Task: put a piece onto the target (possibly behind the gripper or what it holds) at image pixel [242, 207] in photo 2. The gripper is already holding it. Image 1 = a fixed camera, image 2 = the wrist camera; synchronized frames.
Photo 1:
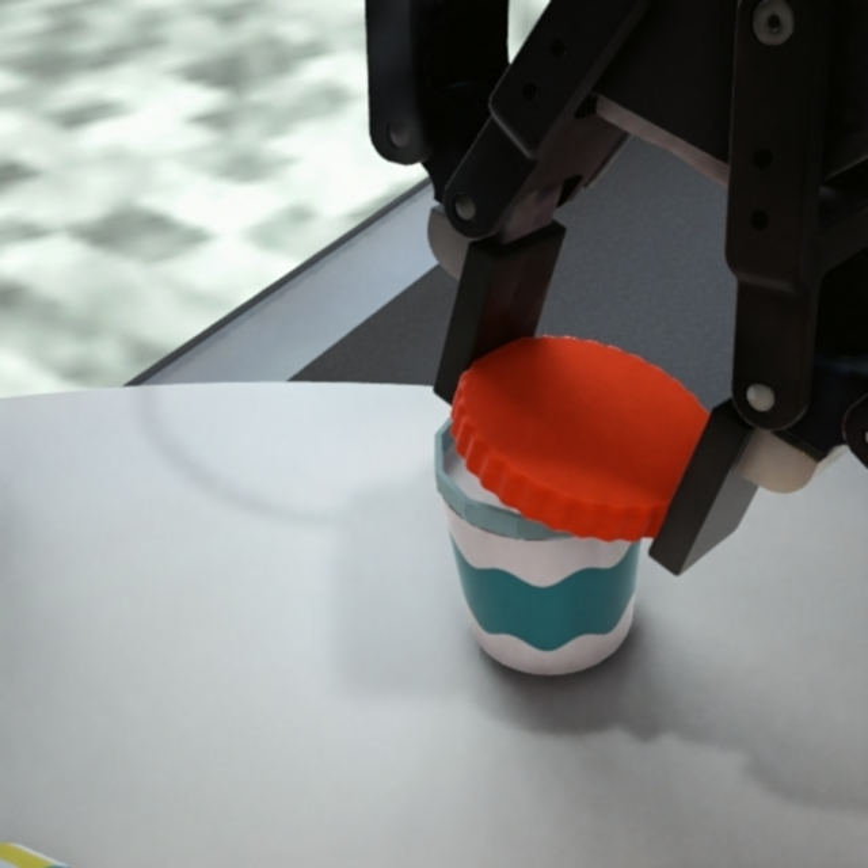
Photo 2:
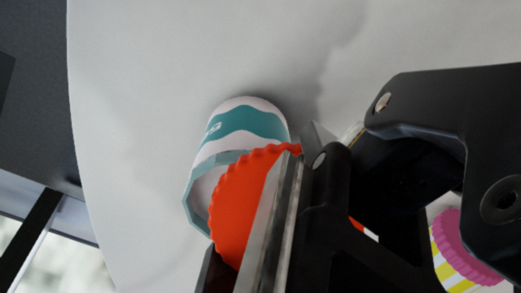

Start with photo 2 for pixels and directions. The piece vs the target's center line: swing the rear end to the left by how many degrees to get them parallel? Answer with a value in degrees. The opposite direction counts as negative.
-1
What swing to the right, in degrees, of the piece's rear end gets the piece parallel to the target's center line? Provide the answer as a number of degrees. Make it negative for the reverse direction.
+1
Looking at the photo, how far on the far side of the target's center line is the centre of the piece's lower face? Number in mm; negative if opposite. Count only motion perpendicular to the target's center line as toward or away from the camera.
-9
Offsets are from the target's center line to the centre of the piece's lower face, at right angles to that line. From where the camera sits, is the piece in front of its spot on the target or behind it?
in front
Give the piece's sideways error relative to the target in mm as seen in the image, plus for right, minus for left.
+16 mm
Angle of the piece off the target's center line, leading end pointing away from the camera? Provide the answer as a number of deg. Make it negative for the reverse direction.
+17
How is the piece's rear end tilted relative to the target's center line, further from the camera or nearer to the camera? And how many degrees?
nearer, 17°
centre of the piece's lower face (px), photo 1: (580, 447)
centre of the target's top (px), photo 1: (540, 443)
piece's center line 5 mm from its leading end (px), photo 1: (588, 427)
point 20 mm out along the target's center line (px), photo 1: (535, 366)
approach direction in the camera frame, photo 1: [0.10, 0.77, 0.63]
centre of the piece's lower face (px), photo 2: (286, 213)
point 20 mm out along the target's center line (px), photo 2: (240, 248)
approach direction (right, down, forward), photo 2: [0.01, -0.59, 0.81]
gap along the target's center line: 12 mm
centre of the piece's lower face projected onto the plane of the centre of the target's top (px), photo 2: (284, 188)
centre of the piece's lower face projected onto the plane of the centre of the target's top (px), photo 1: (582, 494)
